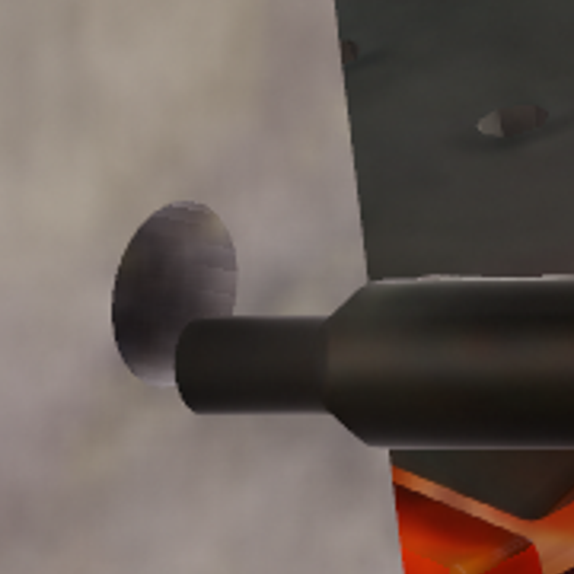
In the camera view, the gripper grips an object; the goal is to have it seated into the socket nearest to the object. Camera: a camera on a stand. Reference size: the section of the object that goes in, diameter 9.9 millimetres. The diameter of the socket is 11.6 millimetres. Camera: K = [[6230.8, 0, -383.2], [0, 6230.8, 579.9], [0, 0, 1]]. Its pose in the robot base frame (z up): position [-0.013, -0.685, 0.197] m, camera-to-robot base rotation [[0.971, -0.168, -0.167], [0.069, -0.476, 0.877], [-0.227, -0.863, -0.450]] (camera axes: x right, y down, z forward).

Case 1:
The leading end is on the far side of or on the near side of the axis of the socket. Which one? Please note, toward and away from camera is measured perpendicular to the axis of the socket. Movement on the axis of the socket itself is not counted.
Near side
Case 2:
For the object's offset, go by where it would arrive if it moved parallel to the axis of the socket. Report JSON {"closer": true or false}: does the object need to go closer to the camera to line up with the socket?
{"closer": false}
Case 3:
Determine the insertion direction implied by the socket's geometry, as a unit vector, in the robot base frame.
[-0.75, 0.66, 0.00]
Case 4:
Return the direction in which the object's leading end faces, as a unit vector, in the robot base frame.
[-0.83, 0.54, -0.12]
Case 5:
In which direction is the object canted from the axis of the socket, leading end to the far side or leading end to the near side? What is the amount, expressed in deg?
3° to the near side
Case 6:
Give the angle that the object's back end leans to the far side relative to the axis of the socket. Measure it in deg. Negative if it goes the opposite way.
3
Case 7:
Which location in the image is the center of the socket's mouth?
[175, 294]
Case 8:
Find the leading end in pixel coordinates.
[203, 365]
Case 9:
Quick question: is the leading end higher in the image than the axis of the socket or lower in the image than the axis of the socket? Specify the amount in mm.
4 mm lower
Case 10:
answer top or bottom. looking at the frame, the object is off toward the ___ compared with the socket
bottom
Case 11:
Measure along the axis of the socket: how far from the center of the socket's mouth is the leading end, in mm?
5 mm
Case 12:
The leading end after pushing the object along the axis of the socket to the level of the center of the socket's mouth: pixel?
[147, 353]
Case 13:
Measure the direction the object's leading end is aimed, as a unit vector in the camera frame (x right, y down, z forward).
[-0.75, -0.02, 0.66]
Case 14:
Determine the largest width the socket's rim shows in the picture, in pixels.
189
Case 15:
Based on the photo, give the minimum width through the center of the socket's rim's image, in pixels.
122
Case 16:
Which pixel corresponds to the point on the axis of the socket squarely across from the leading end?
[230, 305]
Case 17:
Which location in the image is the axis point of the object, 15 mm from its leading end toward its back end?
[408, 364]
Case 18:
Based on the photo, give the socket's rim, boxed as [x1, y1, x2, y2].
[111, 200, 237, 387]
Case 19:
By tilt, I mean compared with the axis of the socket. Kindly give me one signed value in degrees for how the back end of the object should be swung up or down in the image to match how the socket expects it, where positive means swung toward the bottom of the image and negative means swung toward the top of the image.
+10°
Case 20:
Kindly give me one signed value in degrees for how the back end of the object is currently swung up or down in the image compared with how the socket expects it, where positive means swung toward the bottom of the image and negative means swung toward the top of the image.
-10°
